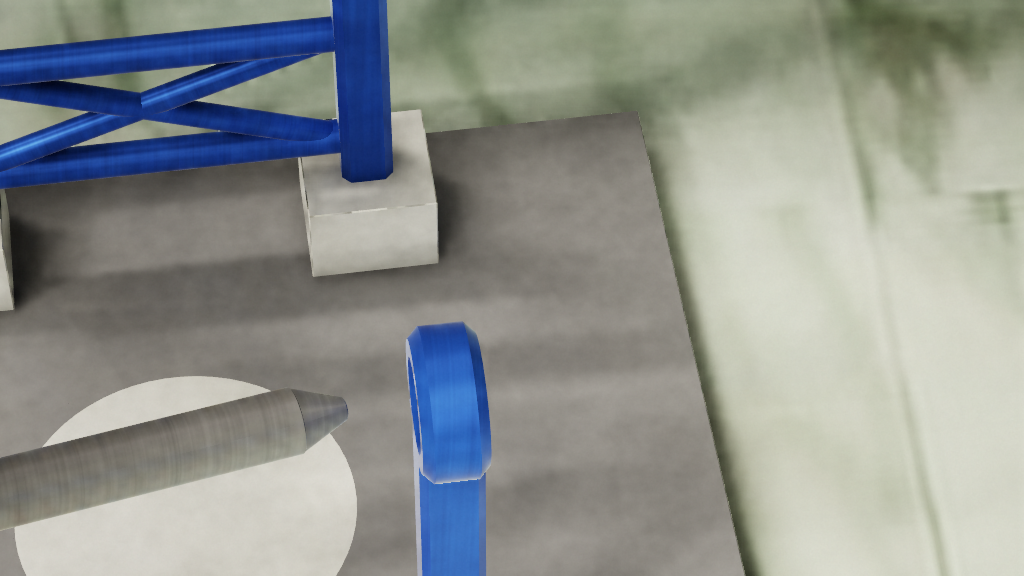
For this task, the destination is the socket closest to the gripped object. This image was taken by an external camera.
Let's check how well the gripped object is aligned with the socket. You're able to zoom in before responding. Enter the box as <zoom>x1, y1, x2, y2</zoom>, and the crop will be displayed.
<zoom>80, 176, 480, 576</zoom>
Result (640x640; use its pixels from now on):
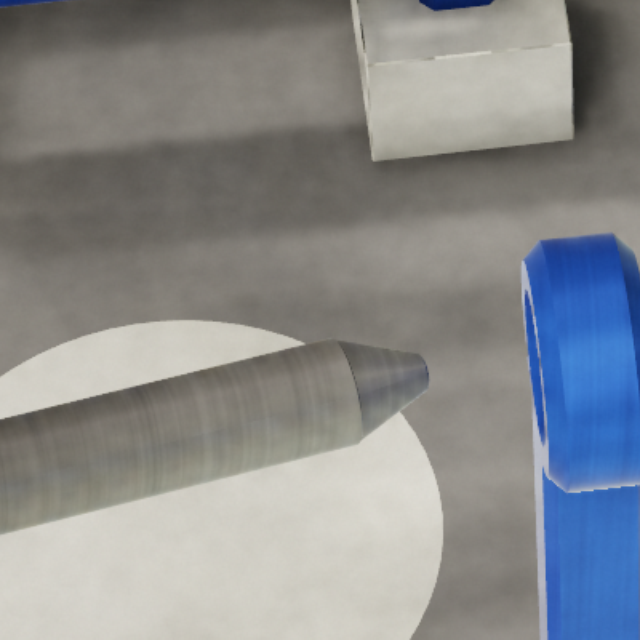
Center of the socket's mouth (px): (535, 368)
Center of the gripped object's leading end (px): (424, 371)
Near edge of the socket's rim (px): (539, 368)
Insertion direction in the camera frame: [0.99, -0.11, 0.09]
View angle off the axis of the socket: 87°
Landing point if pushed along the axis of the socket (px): (534, 358)

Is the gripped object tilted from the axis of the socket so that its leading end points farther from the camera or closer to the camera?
Farther

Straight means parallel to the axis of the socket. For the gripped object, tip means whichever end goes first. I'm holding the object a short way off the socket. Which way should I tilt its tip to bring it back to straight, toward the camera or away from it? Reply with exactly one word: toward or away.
toward

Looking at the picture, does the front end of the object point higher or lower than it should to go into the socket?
higher

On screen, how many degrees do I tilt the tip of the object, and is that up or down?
7°, down

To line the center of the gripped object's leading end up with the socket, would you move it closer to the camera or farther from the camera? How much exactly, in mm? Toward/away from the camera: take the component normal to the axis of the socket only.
Hard to tell from this view: probably between 10.0 mm closer and 3.0 mm farther. I'd look again from closer, or from another side.
